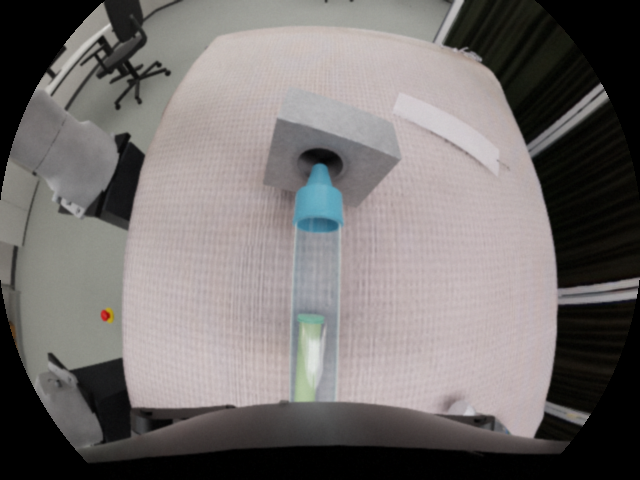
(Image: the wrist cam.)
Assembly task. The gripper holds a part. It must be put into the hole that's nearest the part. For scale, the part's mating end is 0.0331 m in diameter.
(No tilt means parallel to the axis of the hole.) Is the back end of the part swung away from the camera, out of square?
Yes
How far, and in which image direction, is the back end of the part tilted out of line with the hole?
3° to the right
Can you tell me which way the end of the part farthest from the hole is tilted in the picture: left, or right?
Right
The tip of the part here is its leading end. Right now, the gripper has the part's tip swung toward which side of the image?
Left
